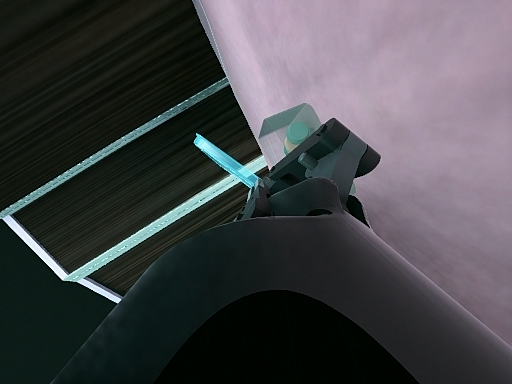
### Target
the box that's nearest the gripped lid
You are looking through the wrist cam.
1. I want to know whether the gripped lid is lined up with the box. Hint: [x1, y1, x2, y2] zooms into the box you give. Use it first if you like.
[140, 0, 400, 260]
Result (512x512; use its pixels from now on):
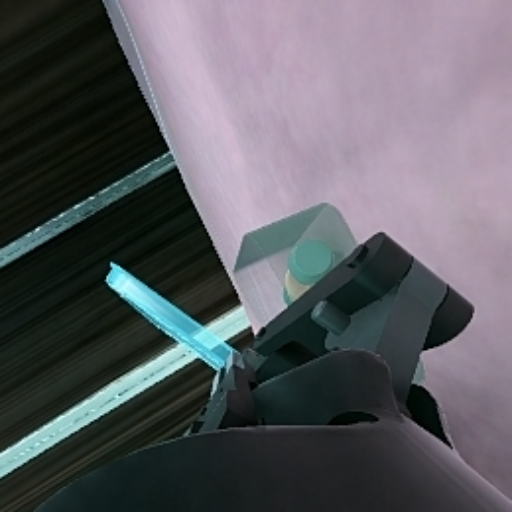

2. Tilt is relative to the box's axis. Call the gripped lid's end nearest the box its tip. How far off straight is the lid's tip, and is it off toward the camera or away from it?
2.3°, away from the camera

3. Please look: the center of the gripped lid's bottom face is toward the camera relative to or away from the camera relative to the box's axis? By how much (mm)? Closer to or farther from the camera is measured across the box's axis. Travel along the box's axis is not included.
Hard to tell from this view: somewhere between 4.0 mm away and 27.0 mm away. A closer look or another angle would help.

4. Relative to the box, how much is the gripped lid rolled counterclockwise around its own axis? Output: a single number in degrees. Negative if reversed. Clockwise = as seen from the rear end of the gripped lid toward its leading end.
9.6

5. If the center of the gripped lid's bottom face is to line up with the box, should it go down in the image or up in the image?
Down

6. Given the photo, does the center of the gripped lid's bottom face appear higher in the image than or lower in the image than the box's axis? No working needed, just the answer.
Higher

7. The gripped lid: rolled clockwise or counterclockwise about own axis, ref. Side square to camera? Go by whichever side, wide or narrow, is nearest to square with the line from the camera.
Counterclockwise

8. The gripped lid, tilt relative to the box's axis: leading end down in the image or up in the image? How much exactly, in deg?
Up, 21.6°

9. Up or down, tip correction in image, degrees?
Down 21.6°
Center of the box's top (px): [288, 341]
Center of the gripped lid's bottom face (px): [215, 347]
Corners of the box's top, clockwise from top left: [247, 222], [376, 444], [312, 409], [231, 275]
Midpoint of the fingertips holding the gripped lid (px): [241, 378]
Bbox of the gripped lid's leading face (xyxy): [99, 252, 320, 411]
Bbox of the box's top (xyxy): [231, 222, 376, 444]
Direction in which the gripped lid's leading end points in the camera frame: [0.59, -0.81, 0.03]
